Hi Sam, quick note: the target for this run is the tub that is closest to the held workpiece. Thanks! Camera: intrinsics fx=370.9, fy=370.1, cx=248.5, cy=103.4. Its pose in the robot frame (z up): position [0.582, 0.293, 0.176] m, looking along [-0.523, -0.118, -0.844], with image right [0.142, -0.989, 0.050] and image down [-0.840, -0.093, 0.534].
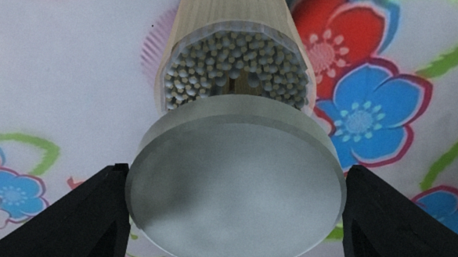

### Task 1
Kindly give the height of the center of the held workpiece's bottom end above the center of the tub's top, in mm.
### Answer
30.8
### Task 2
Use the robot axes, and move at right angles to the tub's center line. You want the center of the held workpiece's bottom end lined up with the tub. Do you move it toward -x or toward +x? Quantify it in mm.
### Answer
7.1 mm +x
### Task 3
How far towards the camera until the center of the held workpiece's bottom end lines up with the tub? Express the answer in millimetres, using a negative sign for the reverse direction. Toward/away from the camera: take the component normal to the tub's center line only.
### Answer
7.1
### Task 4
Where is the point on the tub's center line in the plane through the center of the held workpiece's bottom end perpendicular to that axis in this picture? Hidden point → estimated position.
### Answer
(238, 160)
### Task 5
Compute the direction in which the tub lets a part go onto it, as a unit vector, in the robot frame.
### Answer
[0.00, 0.00, -1.00]
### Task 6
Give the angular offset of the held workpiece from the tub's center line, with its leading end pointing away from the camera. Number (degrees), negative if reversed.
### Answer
-1
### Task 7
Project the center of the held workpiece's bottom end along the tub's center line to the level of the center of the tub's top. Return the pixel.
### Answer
(235, 116)
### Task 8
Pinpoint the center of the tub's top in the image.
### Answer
(236, 98)
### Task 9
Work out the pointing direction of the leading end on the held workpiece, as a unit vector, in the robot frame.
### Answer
[0.02, -0.02, -1.00]
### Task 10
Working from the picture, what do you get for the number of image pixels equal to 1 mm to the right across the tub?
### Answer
3.0
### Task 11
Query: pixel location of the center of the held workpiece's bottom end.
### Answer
(237, 180)
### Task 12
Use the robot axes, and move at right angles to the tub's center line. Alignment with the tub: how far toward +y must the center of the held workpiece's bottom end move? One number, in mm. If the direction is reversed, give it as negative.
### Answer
0.6
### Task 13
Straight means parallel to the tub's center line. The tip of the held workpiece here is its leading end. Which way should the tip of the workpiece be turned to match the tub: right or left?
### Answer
Left
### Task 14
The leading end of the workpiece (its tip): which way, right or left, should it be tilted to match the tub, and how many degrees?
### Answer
Left, 2°
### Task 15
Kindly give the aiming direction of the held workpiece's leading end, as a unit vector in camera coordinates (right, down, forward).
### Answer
[-0.02, -0.55, 0.84]
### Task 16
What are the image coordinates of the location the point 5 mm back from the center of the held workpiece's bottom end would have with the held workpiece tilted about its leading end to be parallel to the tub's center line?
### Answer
(238, 194)
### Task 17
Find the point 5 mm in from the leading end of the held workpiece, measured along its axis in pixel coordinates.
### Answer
(237, 194)
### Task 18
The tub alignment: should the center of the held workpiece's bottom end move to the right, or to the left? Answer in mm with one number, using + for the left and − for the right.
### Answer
-0.5
